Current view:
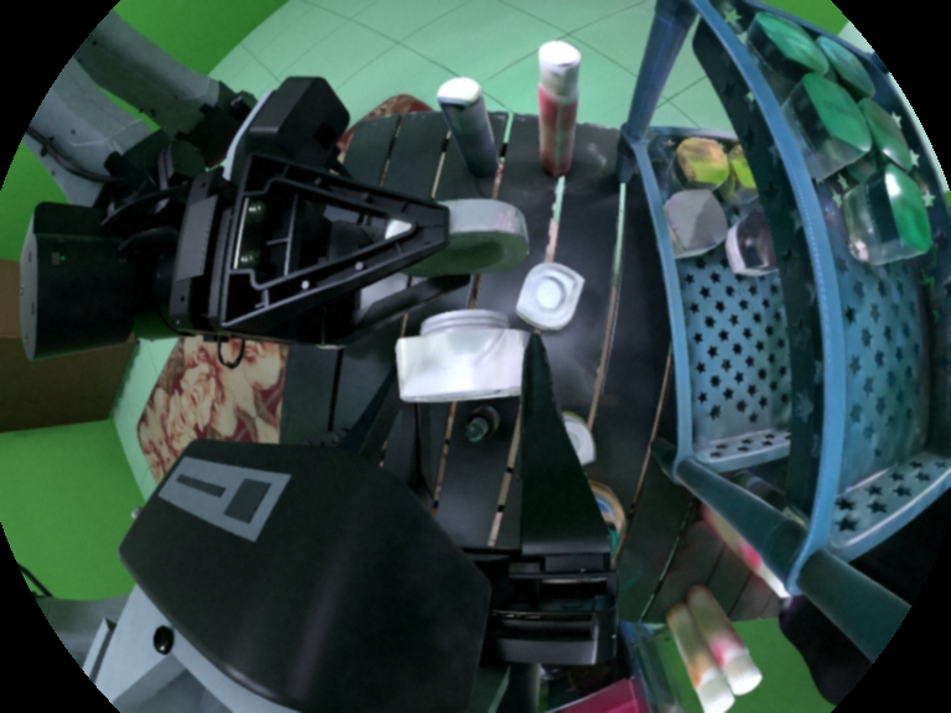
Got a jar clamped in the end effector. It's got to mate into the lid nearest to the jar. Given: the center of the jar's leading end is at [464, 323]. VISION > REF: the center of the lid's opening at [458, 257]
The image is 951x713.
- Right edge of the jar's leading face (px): [507, 320]
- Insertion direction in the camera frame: [-0.09, -0.99, 0.06]
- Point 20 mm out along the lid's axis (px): [462, 307]
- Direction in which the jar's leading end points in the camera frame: [-0.08, -0.98, 0.18]
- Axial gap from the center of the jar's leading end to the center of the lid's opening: 24.5 mm
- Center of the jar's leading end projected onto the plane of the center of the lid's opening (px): [459, 267]

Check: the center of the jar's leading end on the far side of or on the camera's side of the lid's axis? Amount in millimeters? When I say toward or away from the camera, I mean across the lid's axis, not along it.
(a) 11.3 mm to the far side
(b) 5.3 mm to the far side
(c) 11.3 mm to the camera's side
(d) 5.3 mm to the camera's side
a

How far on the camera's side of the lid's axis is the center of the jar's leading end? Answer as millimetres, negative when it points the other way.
-11.3

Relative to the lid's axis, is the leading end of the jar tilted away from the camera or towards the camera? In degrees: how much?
7 deg away

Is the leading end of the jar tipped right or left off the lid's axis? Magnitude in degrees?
0 deg
